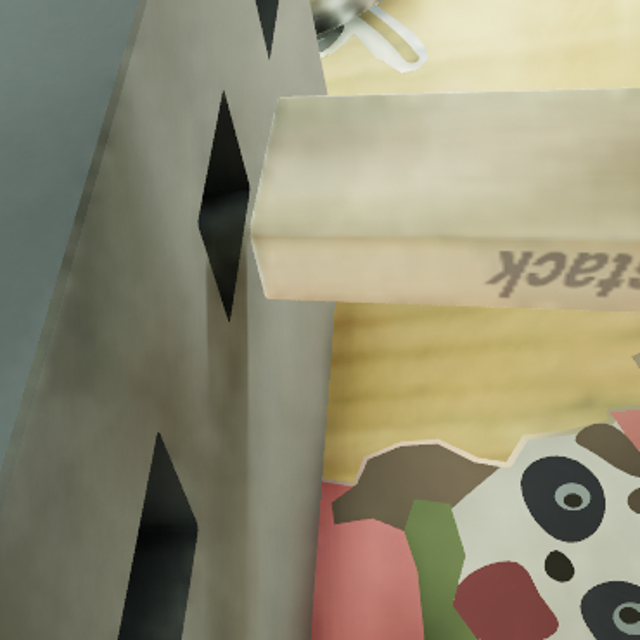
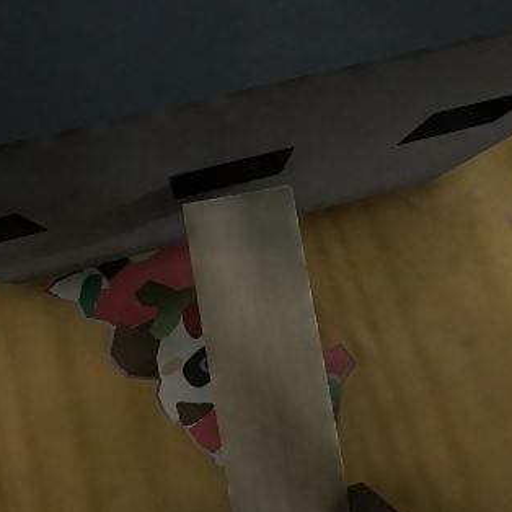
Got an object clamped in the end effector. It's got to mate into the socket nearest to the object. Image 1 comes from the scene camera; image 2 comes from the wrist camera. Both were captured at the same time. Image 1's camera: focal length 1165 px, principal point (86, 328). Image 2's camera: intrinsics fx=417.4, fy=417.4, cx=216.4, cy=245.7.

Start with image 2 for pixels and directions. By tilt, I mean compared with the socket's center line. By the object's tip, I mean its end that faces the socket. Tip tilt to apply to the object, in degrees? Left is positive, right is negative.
+5°
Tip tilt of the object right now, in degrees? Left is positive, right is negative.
-5°
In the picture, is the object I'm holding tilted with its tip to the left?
No
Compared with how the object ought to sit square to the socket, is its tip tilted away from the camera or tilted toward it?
Toward it
